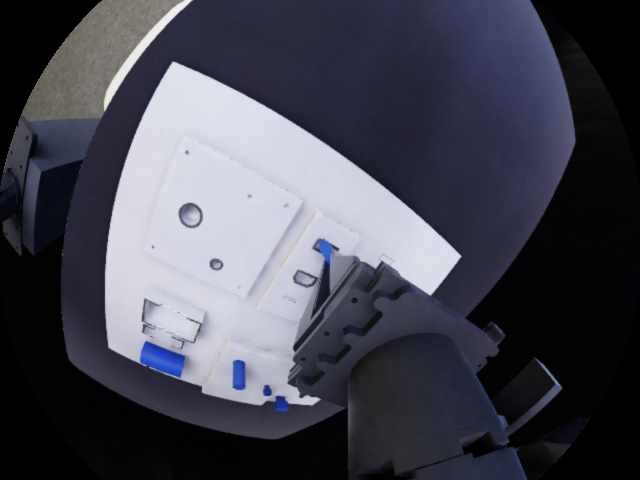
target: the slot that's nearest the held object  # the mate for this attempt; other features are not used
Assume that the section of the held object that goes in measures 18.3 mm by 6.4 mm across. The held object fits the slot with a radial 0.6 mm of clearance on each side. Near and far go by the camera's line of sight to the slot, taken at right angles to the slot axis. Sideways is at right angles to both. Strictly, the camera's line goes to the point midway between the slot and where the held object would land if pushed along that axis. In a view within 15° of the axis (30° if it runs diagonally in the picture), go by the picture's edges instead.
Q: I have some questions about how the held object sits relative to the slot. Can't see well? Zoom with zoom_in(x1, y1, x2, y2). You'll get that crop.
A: zoom_in(280, 200, 380, 300)
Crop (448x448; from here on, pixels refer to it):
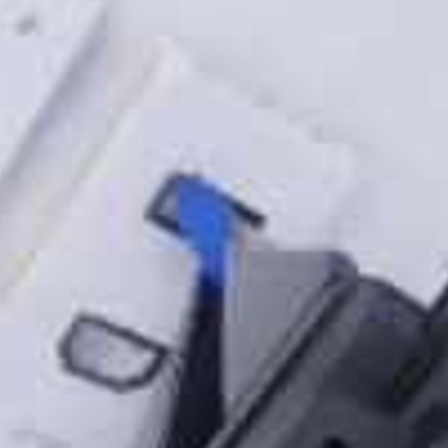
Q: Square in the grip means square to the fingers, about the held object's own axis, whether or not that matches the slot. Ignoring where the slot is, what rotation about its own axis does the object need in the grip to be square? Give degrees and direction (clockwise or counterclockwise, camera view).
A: 28.0° counterclockwise
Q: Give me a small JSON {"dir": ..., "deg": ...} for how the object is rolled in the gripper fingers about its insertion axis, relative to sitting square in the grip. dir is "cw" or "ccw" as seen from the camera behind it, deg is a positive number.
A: {"dir": "cw", "deg": 28.0}
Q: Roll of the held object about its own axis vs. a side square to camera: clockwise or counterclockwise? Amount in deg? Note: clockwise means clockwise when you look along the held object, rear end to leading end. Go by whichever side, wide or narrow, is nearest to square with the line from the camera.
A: Counterclockwise, 4.3 degrees
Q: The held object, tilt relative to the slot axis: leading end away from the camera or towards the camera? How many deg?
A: Away, 1.1 degrees
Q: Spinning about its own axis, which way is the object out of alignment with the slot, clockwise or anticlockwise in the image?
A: It's out clockwise.
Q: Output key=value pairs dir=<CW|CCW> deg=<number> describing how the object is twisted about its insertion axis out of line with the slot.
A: dir=CW deg=26.2
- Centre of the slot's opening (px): [205, 217]
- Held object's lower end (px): [207, 215]
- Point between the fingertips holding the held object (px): [245, 262]
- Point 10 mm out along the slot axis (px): [218, 241]
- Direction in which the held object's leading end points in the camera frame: [-0.21, -0.41, 0.89]
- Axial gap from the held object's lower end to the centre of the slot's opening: 4.7 mm
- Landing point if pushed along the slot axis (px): [201, 204]
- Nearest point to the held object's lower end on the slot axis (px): [211, 228]
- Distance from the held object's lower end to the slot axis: 3.3 mm
